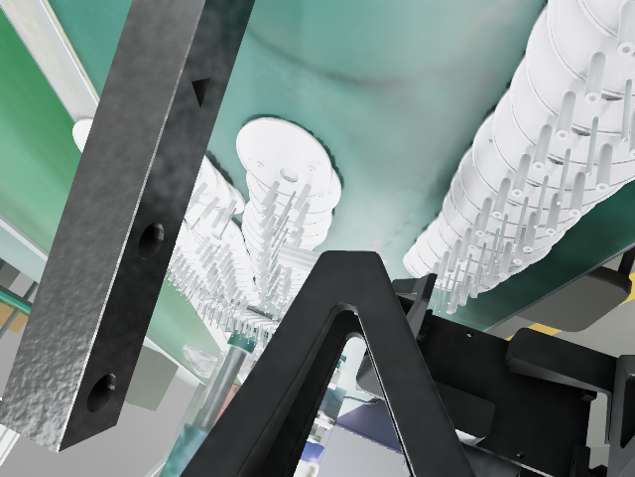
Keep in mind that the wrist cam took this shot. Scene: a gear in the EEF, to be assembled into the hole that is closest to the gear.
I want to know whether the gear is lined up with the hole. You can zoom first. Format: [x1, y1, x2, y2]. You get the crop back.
[90, 130, 330, 370]
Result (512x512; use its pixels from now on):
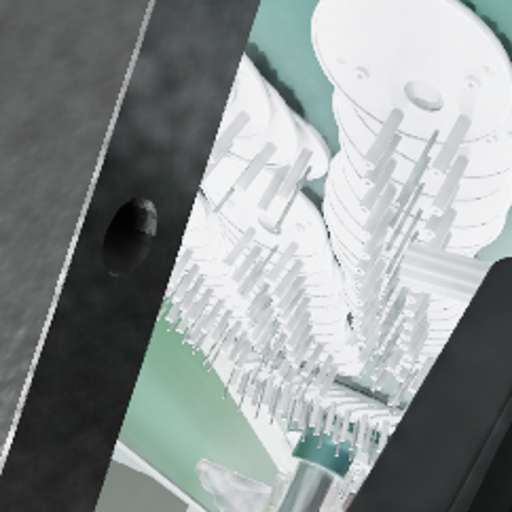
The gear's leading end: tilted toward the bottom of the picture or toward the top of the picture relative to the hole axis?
down
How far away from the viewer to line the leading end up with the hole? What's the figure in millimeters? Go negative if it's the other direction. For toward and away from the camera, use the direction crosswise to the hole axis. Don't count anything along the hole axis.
-6
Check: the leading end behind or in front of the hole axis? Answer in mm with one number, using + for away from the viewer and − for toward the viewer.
6
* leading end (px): [408, 263]
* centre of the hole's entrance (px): [130, 236]
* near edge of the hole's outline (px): [106, 229]
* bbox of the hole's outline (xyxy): [102, 196, 156, 276]
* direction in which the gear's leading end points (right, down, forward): [-0.94, -0.24, 0.25]
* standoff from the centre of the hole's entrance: 36 mm
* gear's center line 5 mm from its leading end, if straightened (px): [442, 275]
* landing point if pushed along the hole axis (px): [178, 184]
